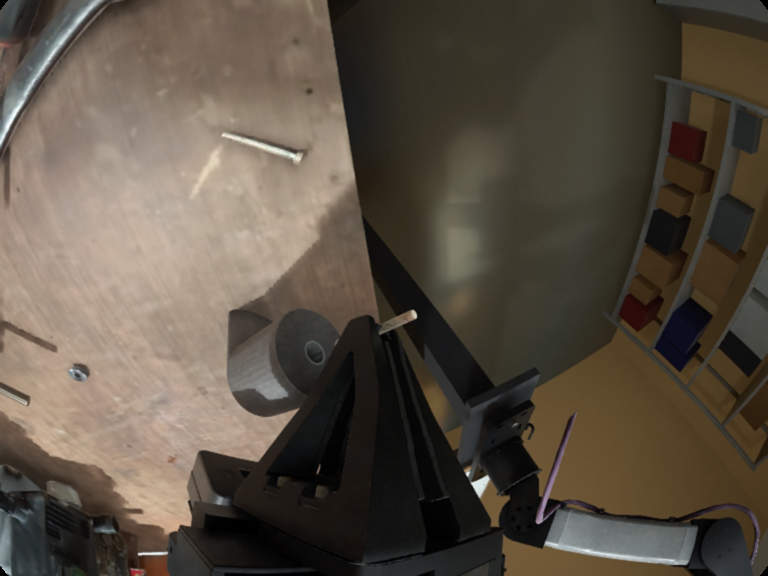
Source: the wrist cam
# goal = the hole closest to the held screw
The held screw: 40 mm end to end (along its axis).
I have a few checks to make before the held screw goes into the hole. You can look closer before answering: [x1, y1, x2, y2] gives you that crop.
[290, 320, 390, 420]
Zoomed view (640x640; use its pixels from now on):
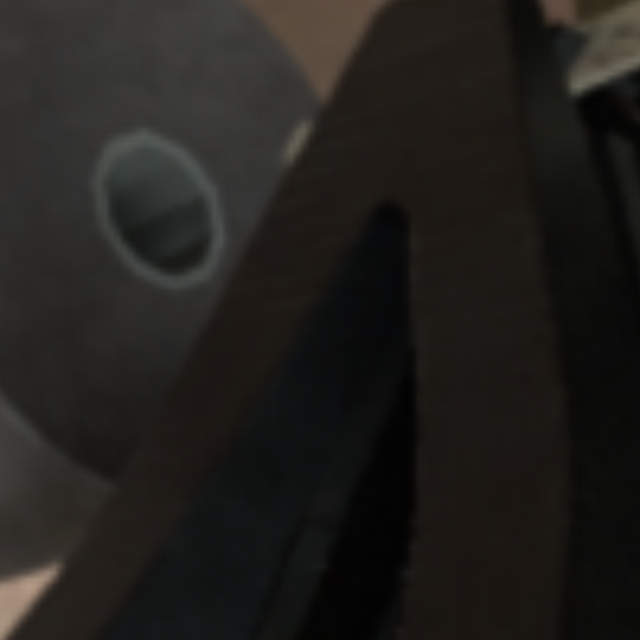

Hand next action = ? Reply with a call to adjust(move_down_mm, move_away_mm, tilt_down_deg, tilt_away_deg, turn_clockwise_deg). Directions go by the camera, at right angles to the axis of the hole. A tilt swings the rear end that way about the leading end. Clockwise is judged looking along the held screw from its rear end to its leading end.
adjust(-2.5, 1.8, -1, 7, 0)

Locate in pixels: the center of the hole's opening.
(160, 209)

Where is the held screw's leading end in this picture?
(323, 172)

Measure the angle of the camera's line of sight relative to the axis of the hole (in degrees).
44.6

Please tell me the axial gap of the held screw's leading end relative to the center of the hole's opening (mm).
17

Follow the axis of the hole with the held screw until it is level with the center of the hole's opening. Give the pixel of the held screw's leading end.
(159, 249)

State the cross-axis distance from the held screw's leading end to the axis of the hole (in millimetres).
3
